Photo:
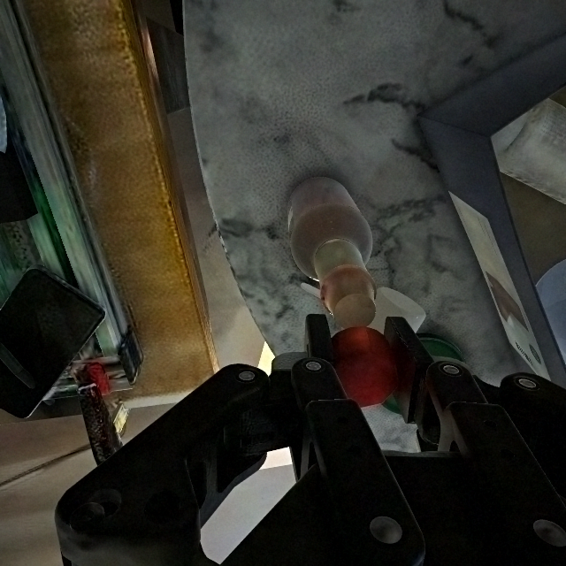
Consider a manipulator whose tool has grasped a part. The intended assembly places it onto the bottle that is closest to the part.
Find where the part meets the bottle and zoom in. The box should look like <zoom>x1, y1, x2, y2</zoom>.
<zoom>270, 250, 430, 410</zoom>
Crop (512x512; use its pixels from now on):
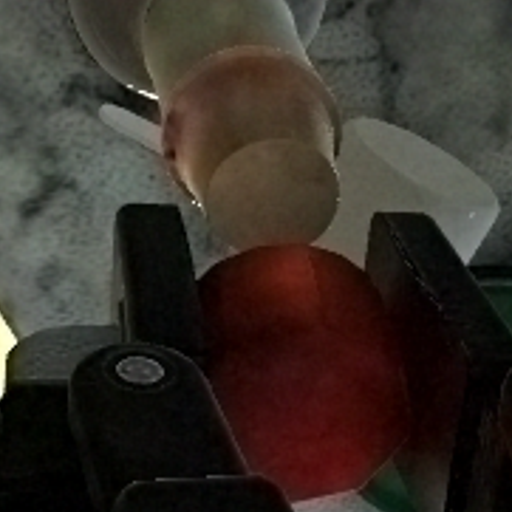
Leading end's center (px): x=278, y=331
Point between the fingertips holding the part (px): x=262, y=283
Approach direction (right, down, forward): [-0.01, -0.41, 0.91]
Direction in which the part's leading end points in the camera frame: [0.00, -0.51, 0.86]
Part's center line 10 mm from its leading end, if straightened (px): x=293, y=384

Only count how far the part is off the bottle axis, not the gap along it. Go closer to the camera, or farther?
Farther.

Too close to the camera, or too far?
Too close.

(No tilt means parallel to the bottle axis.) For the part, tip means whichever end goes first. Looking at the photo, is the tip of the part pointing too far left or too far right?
It's pointing too far right.

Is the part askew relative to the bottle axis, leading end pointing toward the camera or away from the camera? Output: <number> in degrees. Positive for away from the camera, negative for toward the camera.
-6

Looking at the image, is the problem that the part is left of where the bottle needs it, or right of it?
It's left of it.

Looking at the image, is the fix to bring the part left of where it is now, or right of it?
The fix is to bring it right.
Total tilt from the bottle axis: 6°
